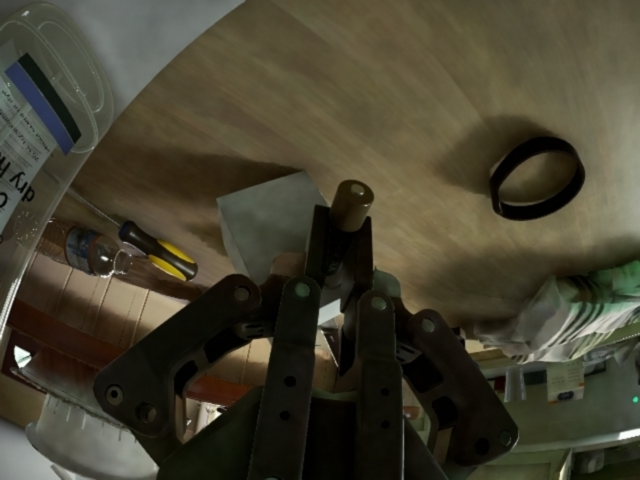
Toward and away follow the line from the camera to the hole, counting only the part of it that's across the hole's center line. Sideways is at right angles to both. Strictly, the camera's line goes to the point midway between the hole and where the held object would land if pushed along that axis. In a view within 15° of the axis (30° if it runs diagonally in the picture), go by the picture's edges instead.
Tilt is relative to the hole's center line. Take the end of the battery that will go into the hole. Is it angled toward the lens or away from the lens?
Toward the lens

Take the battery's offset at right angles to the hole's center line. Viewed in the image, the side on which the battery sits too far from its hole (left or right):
Left

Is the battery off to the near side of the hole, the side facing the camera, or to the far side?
far

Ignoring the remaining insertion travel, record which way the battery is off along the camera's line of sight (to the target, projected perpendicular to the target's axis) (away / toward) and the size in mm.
Away, 2 mm

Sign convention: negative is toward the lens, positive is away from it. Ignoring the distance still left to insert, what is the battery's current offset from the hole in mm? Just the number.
2
